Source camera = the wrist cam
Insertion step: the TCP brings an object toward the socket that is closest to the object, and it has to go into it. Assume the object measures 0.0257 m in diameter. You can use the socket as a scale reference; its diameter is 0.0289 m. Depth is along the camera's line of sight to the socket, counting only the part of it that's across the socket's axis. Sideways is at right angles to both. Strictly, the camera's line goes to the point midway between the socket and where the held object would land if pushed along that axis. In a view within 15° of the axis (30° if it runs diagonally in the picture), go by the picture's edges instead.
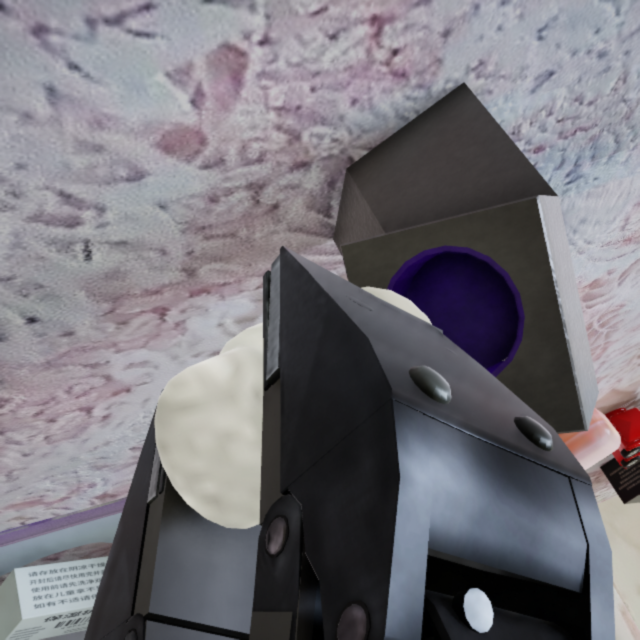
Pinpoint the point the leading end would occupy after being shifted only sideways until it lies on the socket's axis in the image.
(397, 347)

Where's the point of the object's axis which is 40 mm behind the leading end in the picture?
(229, 441)

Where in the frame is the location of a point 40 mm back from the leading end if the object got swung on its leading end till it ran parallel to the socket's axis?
(270, 420)

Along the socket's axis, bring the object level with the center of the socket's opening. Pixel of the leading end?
(436, 326)

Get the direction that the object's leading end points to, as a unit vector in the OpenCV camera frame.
[0.56, -0.23, 0.79]

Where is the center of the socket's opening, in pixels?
(449, 318)

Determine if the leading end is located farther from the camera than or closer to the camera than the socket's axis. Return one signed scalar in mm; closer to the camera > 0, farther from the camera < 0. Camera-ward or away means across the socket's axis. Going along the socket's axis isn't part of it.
-3.6

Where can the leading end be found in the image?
(381, 357)

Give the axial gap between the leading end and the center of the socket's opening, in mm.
34.8 mm

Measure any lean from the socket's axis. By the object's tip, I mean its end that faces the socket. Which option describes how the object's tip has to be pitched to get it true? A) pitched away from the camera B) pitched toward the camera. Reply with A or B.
A

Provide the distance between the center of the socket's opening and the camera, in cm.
15.5 cm

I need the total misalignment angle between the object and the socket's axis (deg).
11 degrees
